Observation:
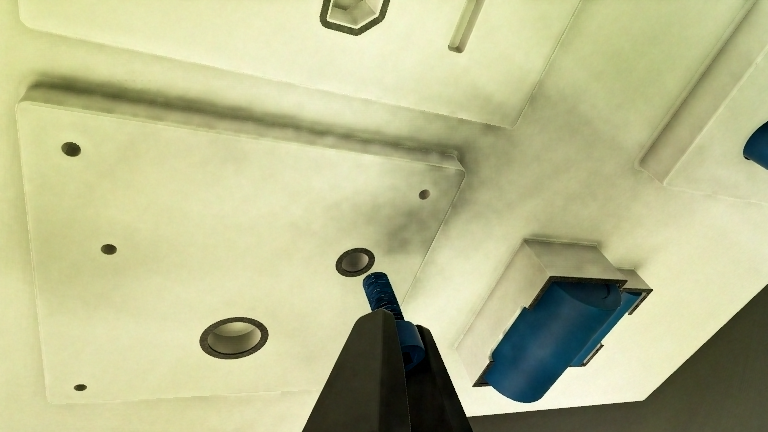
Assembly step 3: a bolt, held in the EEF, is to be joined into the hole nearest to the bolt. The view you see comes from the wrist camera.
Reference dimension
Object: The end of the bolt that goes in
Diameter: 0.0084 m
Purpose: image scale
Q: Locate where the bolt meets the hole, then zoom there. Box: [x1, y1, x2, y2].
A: [330, 230, 430, 330]
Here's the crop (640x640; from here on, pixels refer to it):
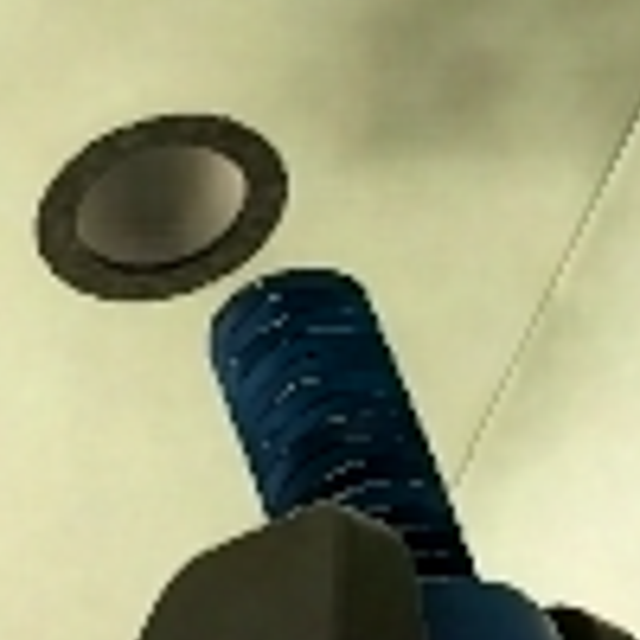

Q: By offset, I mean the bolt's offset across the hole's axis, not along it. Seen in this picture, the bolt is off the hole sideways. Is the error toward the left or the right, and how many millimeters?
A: Toward the right, 4.0 mm
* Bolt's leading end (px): (286, 320)
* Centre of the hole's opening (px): (162, 210)
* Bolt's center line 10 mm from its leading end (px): (343, 479)
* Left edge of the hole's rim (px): (78, 239)
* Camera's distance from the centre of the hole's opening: 15.3 cm
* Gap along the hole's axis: 9.7 mm
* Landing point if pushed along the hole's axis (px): (238, 182)
